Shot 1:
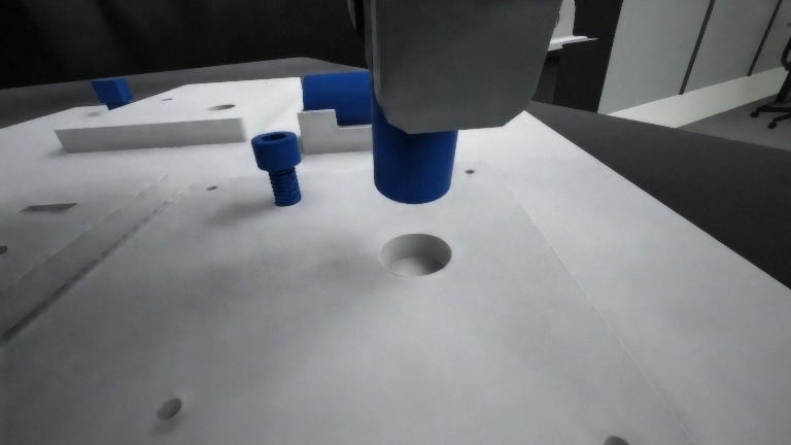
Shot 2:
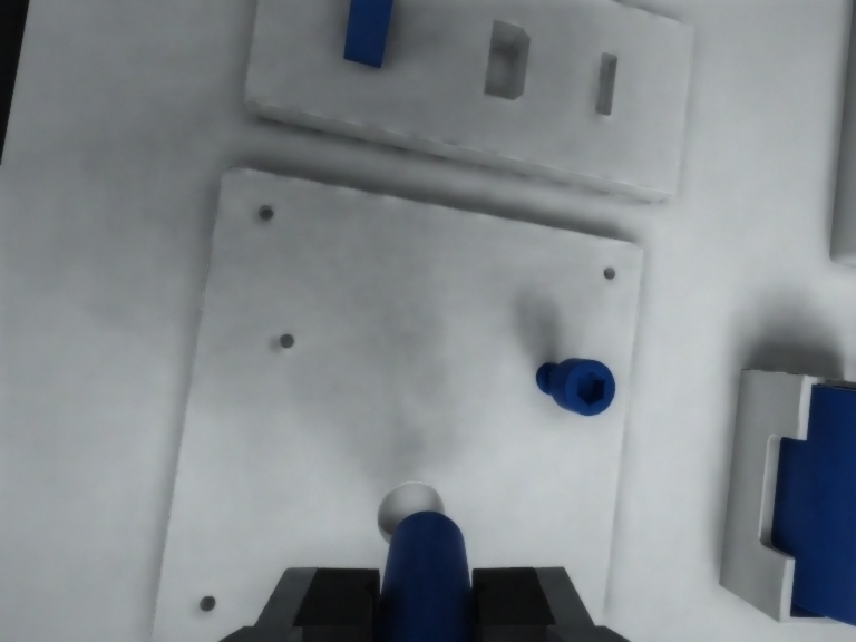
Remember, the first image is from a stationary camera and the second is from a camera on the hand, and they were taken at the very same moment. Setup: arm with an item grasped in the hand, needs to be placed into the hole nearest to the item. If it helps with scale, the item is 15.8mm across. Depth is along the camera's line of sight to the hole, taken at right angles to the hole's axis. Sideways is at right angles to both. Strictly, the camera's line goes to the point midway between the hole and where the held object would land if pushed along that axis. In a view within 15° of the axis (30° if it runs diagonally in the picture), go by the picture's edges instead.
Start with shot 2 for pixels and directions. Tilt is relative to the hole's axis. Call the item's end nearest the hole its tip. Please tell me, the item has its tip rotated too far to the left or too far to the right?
Too far to the right.
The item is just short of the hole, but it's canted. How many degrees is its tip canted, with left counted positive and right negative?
-12.2°
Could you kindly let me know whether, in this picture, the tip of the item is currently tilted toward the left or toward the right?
The tip is tilted toward the right.
